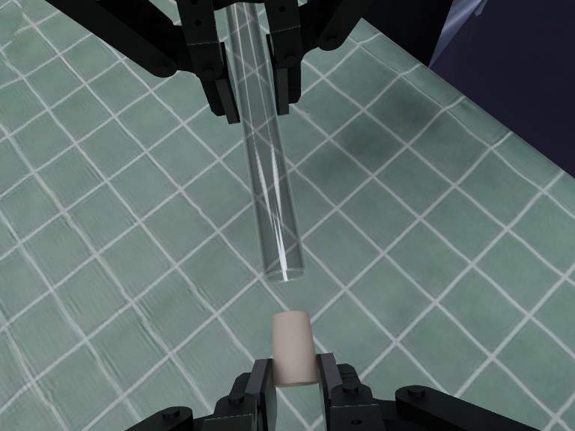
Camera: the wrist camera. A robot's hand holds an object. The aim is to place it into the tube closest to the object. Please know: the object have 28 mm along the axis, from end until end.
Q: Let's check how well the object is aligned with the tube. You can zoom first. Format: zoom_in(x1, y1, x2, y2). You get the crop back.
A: zoom_in(190, 250, 370, 430)
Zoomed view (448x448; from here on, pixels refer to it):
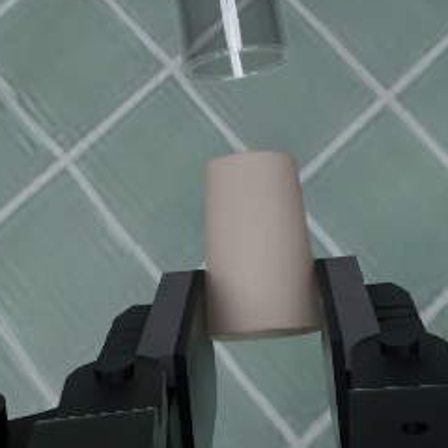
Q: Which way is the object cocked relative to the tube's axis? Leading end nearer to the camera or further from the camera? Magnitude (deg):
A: Further, 3°
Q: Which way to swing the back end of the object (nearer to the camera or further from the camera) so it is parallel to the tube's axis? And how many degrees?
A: Further, 3°
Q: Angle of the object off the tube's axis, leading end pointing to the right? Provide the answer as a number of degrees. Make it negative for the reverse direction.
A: 5
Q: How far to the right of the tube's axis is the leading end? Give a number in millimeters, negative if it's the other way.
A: -0.6
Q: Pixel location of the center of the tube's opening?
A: (238, 67)
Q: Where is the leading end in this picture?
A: (250, 160)
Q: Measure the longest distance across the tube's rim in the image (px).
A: 97 px
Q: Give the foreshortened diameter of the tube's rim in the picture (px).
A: 25 px
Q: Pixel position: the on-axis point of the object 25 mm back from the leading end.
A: (264, 316)
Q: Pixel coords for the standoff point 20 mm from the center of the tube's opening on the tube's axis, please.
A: (257, 181)
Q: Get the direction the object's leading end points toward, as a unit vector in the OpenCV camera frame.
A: [-0.08, -0.90, 0.44]
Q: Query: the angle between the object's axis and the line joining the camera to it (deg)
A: 77°
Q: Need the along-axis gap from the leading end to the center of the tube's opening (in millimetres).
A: 16.3 mm
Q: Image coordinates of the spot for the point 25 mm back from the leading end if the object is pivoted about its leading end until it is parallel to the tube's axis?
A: (276, 315)
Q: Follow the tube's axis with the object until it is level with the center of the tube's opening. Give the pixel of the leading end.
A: (235, 68)
